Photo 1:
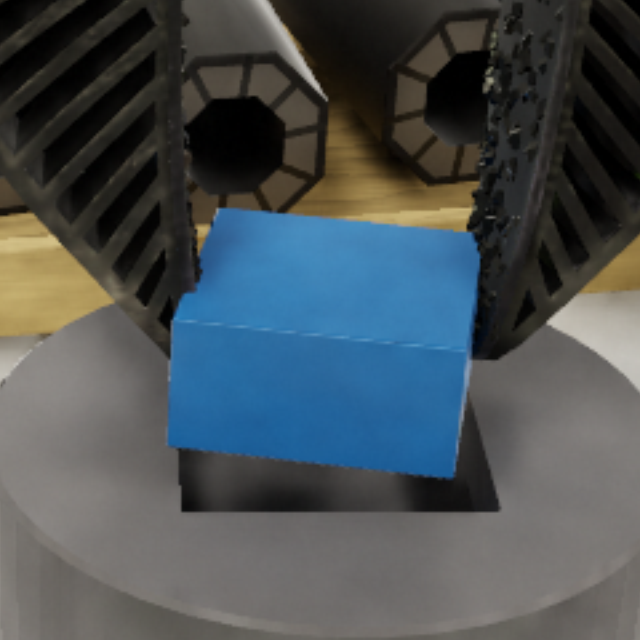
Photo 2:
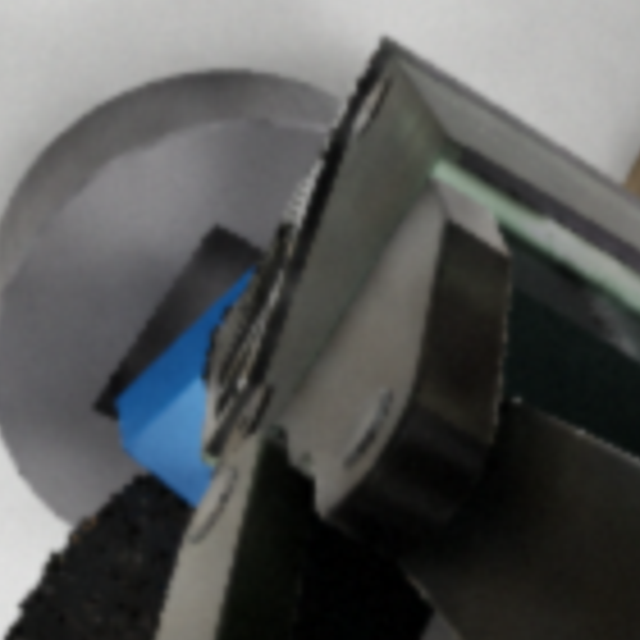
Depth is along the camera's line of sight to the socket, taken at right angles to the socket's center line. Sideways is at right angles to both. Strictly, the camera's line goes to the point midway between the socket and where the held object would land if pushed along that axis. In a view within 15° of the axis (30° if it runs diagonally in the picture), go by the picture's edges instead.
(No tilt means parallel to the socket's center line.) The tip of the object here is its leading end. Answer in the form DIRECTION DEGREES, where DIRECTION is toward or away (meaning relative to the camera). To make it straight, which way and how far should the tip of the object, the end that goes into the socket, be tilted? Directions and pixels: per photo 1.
away 3
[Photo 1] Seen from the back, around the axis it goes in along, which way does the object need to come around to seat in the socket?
Counterclockwise
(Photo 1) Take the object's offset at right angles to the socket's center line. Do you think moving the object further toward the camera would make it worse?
Yes
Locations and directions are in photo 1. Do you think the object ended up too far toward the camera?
Yes
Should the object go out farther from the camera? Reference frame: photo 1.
Yes
